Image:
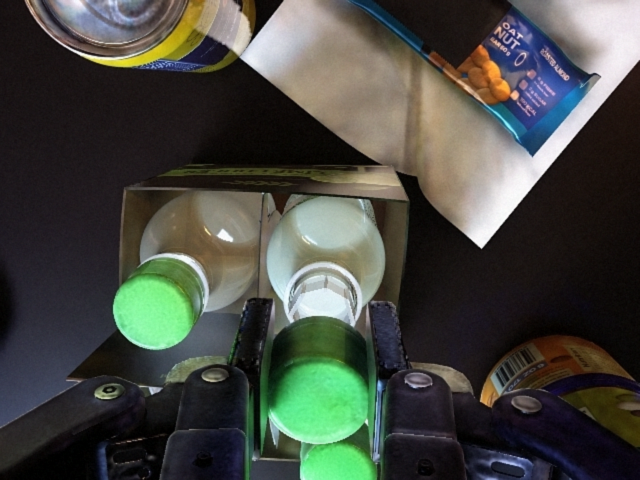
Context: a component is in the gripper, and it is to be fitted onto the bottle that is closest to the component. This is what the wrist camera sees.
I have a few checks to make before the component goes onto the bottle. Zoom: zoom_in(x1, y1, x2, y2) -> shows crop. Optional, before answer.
zoom_in(190, 270, 400, 480)
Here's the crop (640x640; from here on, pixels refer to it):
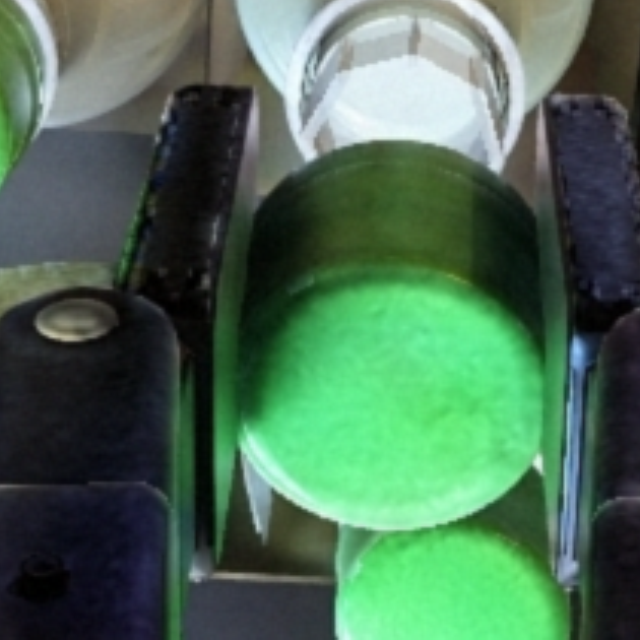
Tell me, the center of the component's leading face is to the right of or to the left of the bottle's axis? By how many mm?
0.2 mm right
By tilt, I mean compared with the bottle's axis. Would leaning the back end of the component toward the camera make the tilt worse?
No
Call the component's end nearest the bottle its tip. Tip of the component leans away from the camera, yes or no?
No
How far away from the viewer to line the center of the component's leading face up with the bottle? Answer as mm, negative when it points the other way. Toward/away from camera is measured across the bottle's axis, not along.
2.6
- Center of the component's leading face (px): (394, 275)
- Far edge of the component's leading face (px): (385, 405)
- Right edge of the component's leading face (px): (550, 285)
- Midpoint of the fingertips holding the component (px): (399, 194)
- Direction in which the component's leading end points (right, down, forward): [0.02, -0.37, 0.93]
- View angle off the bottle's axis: 20°
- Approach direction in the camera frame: [0.03, -0.23, 0.97]
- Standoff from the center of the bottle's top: 36.8 mm
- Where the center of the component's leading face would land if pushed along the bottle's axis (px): (405, 126)
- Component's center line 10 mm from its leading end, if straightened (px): (391, 327)
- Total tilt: 9°
